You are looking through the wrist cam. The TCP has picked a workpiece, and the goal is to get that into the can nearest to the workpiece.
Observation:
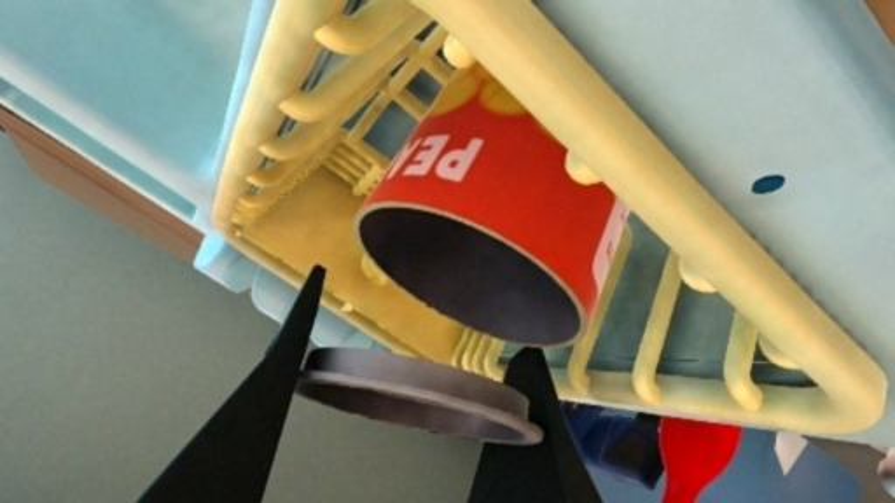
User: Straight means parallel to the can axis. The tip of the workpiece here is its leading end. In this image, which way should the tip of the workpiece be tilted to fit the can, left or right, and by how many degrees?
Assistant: Right, 15 degrees

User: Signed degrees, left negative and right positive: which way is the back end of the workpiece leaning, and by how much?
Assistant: +15°

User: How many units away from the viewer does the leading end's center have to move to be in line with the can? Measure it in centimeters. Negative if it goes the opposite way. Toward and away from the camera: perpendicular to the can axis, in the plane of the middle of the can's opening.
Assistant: -1.82

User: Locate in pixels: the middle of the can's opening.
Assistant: (464, 282)

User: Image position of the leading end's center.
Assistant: (418, 382)

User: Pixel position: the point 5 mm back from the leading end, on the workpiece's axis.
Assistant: (413, 401)

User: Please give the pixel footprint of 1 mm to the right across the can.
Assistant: 4.1

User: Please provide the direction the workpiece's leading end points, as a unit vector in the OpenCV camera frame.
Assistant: [0.20, -0.88, 0.42]

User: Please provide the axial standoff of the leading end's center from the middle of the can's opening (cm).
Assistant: 2.36 cm

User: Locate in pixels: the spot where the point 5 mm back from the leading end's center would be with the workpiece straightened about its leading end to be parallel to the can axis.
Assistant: (408, 400)

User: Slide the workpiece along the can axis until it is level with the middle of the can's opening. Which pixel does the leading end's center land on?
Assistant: (457, 306)
